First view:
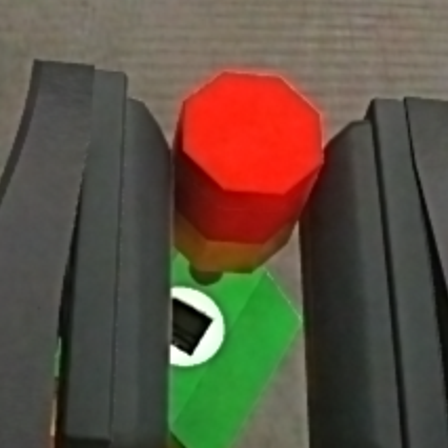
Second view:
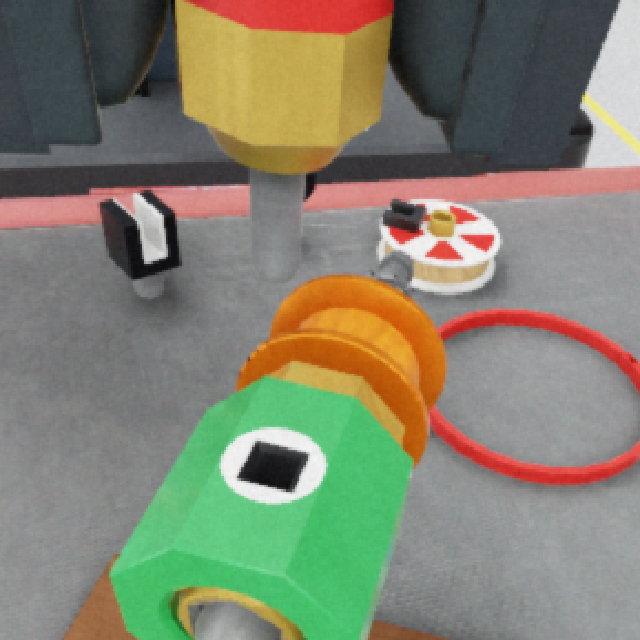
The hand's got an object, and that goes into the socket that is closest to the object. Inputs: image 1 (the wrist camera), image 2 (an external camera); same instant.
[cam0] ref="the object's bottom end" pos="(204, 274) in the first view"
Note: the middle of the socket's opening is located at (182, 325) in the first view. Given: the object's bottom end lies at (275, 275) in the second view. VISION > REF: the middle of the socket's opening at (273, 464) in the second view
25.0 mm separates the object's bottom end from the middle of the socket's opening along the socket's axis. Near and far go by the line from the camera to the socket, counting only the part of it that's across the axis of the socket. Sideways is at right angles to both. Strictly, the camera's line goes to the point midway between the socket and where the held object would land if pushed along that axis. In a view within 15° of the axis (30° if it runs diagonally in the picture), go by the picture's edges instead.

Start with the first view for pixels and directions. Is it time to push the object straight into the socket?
Not yet. Move the object 2.8 mm away from the camera. Then push it straight in.
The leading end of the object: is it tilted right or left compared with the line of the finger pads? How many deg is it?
0°
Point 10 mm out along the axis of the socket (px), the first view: (193, 300)
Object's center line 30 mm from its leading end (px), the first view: (242, 162)
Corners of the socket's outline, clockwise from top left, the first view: (174, 298), (211, 320), (190, 353), (153, 331)
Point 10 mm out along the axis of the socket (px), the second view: (272, 404)
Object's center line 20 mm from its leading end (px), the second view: (279, 60)
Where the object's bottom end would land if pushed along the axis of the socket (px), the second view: (277, 448)
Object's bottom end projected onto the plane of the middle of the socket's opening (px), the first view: (176, 341)
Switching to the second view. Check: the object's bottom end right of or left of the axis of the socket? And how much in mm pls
Right, 0.5 mm
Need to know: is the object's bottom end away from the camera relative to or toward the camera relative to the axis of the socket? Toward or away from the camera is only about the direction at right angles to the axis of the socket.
Away
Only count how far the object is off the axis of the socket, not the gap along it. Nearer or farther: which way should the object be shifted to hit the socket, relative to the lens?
Nearer
